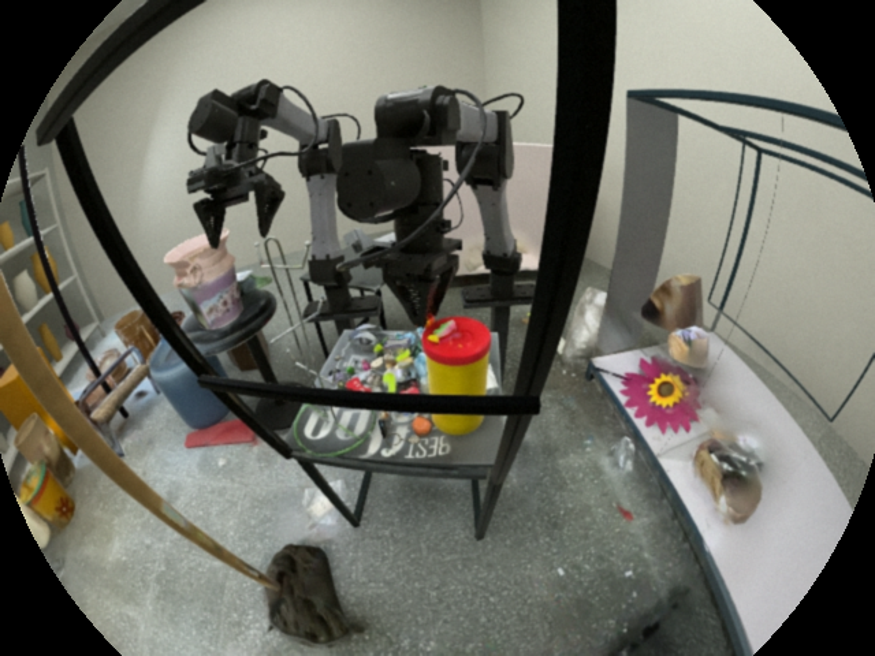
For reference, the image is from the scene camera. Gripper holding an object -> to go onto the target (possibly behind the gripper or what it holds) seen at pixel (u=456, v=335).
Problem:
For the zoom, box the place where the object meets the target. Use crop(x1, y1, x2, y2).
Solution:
crop(280, 190, 520, 430)
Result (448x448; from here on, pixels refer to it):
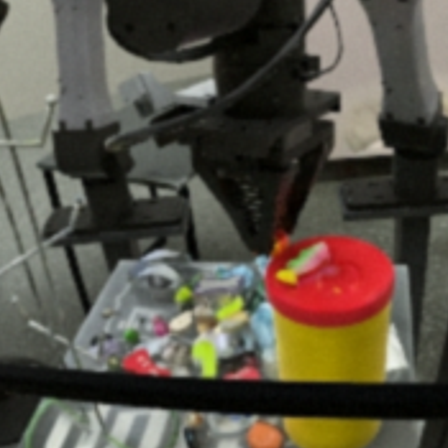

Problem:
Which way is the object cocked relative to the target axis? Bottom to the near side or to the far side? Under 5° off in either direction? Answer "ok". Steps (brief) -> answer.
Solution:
If it were straight, the object would be seen about 57° from end-on
It's seen about 57° from end-on
Its top leans 57 - 57 = 0°
Final answer: ok

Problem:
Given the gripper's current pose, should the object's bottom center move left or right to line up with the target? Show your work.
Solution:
Bottom at (270, 245), target at (329, 270)
Gap along the axis ≈ 3.8 mm
Pushed straight on, it lands at (270, 249)
Its miss has a component of 57.4 px left
Scale that way ≈ 1.45 px/mm
Offset = 57.4 / 1.45 = 39.6 mm
Final answer: right

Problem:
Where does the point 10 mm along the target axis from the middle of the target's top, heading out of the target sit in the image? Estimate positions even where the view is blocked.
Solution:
(329, 258)

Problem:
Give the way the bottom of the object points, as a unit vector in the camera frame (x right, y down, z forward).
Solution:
[0.05, 0.82, 0.57]

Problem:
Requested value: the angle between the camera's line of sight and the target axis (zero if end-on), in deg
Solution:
54

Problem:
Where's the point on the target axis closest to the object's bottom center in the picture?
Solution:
(329, 265)
